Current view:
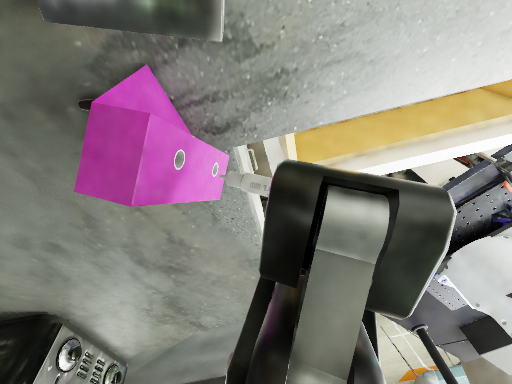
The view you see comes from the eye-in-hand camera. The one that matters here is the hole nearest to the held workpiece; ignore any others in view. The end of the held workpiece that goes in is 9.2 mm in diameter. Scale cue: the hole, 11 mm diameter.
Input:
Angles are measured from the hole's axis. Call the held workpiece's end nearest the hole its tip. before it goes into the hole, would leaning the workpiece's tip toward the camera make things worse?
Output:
no

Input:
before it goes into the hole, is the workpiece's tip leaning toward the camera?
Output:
no

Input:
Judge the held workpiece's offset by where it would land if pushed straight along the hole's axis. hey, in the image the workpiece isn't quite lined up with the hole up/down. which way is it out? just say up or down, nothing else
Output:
down

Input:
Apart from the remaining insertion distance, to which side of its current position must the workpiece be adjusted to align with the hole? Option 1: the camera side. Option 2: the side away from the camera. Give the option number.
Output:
1

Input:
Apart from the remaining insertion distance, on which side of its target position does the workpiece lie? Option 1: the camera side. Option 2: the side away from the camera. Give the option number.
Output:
2

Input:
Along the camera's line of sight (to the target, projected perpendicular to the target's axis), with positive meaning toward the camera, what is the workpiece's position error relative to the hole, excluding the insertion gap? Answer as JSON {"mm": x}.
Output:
{"mm": -8}
